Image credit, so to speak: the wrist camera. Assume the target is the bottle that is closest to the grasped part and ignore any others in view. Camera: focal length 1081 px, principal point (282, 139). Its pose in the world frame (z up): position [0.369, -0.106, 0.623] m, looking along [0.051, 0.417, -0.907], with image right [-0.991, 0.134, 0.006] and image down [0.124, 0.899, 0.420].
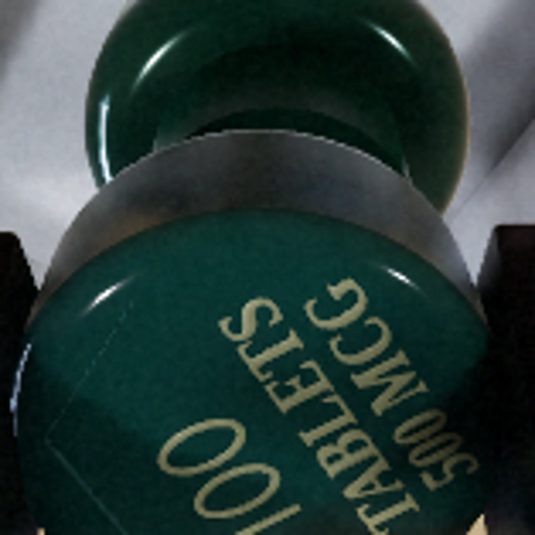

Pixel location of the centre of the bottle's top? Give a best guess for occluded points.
(278, 238)

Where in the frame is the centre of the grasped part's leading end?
(258, 324)

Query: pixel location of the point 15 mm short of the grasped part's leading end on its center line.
(258, 427)

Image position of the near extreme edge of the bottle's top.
(279, 106)

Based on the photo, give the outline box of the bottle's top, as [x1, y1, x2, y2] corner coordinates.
[135, 108, 420, 355]

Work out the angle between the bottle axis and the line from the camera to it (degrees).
30 deg

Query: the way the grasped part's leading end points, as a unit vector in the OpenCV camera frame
[-0.02, -0.39, 0.92]

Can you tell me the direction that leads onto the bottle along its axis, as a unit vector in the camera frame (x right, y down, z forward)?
[-0.01, -0.42, 0.91]

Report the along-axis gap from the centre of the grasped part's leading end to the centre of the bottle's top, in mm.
19 mm

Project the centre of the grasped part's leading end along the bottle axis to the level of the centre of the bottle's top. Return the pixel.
(261, 223)

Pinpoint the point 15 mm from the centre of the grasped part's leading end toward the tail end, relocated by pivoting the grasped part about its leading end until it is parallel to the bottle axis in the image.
(256, 432)

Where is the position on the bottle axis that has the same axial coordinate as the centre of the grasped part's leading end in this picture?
(278, 340)

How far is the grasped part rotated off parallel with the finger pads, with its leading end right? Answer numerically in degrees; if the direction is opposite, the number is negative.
0

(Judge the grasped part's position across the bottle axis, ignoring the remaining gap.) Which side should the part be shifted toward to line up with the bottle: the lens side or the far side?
the far side

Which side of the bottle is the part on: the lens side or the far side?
the lens side

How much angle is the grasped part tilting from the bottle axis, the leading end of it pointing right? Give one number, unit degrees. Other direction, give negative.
-1

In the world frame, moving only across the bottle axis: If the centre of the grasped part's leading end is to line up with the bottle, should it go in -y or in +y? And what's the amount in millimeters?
+y, 2 mm

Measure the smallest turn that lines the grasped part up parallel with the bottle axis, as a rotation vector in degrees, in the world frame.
[-2, 1, 0]

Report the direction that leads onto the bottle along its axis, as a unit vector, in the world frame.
[0.00, 0.00, -1.00]

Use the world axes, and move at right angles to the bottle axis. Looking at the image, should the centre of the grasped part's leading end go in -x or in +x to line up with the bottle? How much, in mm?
-x, 2 mm

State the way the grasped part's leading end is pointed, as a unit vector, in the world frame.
[0.02, 0.03, -1.00]

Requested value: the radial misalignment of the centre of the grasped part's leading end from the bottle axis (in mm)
3 mm

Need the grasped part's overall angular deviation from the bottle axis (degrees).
2 deg
